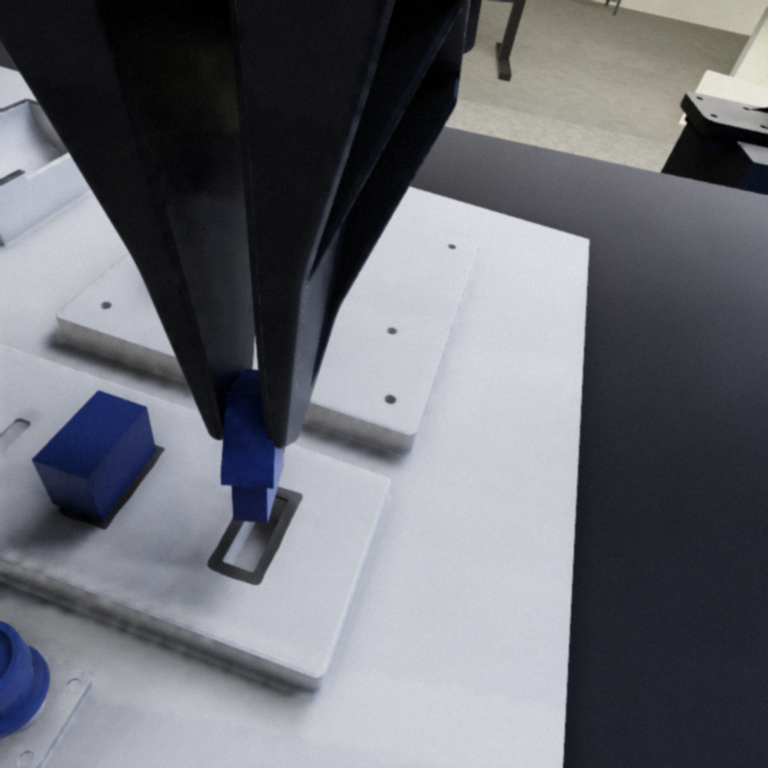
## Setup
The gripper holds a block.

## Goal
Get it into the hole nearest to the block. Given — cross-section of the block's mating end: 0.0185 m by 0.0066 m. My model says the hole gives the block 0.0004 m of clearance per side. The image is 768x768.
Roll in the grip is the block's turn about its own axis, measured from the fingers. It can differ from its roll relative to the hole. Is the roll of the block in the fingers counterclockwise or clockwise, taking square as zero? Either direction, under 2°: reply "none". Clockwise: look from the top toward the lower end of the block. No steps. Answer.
Counterclockwise

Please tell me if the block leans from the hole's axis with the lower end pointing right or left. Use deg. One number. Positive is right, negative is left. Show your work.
Lower end at [260, 491]
20 mm back along its center line: [258, 408]
If it were straight, that would be at [260, 430]
The difference has a component of 2.3 px left
At about 5.48 px/mm, that's 2.3 / 5.48 = 0.4 mm
Its top leans asin(0.4 / 20) = 1° that way, so its lower end points right
Final answer: 1

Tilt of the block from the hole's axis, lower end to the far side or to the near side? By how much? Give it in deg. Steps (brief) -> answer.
If it were straight, the block would be seen about 33° from end-on
It's seen about 51° from end-on
Its top leans 51 - 33 = 18° to the far side, so its lower end points to the near side
Final answer: 18° to the near side

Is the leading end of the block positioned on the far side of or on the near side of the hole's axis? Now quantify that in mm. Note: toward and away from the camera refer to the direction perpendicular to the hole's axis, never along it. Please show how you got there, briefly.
Lower end at [260, 491], hole at [257, 529]
Gap along the axis ≈ 14.8 mm
Pushed straight in, it lands at [260, 527]
Its miss has a component of 1.6 px to the far side
Scale that way ≈ 3.98 px/mm
Offset = 1.6 / 3.98 = 0.4 mm
Final answer: 0.4 mm to the far side

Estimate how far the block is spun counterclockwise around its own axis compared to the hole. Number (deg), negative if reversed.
14

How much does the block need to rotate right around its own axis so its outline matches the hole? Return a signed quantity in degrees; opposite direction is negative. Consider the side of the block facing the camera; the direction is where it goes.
-14
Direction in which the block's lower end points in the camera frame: [-0.08, 0.88, 0.46]
